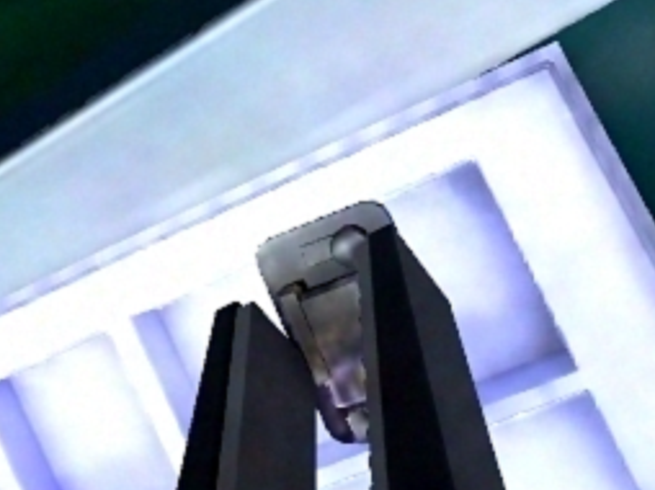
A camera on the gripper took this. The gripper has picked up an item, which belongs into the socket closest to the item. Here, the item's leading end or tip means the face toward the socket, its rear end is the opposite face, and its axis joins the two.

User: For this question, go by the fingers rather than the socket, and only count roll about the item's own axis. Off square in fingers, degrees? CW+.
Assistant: +5°
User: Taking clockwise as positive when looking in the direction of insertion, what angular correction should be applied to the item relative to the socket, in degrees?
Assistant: -4°
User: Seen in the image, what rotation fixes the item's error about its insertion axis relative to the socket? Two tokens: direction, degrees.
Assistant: anticlockwise 4
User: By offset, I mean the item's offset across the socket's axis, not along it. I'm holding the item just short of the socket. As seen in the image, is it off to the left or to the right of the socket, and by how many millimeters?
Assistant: To the left, 5.7 mm
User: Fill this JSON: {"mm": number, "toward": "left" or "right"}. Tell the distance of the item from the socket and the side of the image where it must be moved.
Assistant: {"mm": 5.7, "toward": "right"}
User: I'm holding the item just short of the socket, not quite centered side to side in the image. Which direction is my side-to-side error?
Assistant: Leftward.
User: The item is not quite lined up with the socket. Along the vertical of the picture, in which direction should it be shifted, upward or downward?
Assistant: Downward
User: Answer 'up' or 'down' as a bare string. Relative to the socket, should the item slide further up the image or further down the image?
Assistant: down
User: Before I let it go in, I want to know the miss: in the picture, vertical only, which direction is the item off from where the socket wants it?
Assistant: Up
